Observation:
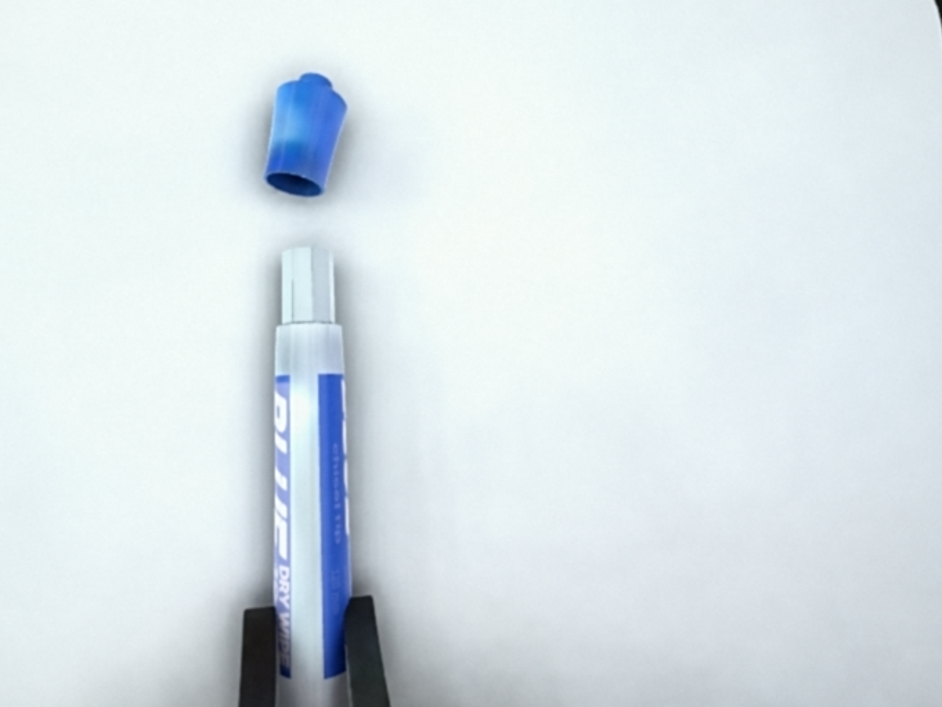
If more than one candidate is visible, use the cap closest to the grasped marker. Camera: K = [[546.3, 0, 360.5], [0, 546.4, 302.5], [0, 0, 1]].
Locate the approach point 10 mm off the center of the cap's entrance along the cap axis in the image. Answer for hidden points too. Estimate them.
(286, 222)
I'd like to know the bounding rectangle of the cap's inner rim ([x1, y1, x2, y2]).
[266, 172, 321, 196]
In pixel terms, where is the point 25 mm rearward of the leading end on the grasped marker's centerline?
(309, 351)
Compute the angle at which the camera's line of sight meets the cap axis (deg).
69.7
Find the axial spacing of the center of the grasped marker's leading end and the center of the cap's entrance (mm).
16
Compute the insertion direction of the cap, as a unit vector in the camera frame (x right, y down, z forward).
[0.18, -0.97, 0.17]
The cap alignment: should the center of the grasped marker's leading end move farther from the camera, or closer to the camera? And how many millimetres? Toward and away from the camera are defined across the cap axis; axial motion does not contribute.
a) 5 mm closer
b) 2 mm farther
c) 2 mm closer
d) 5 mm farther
c
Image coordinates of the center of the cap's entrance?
(294, 184)
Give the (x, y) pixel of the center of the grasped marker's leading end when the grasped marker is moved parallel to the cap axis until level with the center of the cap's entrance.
(320, 193)
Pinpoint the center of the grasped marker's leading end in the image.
(307, 253)
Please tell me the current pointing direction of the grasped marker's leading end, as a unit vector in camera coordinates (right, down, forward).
[-0.03, -0.99, 0.16]
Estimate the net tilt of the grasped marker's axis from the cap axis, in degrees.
12.0
